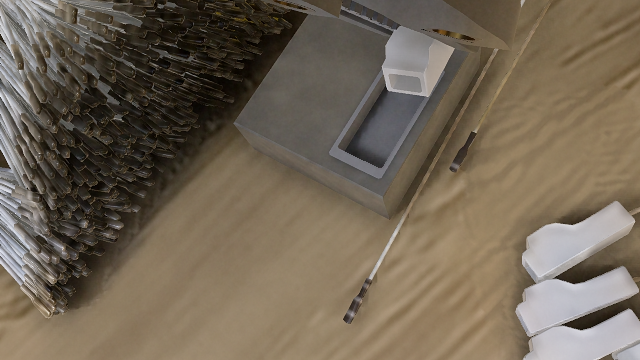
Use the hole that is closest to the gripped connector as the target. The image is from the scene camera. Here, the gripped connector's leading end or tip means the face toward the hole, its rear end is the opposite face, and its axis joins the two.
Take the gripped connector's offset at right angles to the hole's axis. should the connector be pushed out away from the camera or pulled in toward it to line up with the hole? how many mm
pushed out away from the camera, 1.5 mm

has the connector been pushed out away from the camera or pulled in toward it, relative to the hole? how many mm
pulled in toward the camera, 1.5 mm

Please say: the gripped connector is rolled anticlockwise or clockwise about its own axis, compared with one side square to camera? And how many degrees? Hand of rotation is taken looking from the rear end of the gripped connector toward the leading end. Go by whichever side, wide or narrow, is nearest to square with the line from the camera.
26 degrees clockwise

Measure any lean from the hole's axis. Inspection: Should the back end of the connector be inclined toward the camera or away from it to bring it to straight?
The back end should be inclined 18° toward the camera.

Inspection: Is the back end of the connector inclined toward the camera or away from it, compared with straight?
The back end is inclined 18° away from the camera.

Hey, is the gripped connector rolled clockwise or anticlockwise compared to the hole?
anticlockwise

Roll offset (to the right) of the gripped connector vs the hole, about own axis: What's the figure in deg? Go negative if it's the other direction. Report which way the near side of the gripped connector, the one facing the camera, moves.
8
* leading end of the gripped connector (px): [430, 54]
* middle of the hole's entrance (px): [387, 112]
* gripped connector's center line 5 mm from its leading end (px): [427, 36]
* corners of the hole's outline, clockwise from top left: [392, 59], [437, 76], [381, 169], [336, 147]
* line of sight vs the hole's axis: 29 degrees
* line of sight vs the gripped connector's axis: 52 degrees
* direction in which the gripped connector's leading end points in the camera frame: [0.27, 0.62, 0.74]
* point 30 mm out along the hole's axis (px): [372, 48]
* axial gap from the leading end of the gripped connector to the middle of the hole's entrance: 25.7 mm
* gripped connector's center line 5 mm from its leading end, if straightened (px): [429, 41]
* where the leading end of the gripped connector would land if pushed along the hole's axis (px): [433, 109]
